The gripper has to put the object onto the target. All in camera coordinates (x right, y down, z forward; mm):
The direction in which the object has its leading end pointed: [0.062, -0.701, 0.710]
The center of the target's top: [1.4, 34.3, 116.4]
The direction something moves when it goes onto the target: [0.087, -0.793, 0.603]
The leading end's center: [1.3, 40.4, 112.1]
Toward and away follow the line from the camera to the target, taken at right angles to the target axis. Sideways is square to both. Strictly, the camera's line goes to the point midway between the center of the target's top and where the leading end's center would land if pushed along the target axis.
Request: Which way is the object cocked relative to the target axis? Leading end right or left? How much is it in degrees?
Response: 1 deg left

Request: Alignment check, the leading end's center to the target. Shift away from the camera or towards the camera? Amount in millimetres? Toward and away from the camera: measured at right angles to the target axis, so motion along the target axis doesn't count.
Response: 0.2 mm towards

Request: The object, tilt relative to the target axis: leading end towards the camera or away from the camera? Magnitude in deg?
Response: 8 deg away

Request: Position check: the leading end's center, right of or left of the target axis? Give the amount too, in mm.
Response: 0.6 mm right
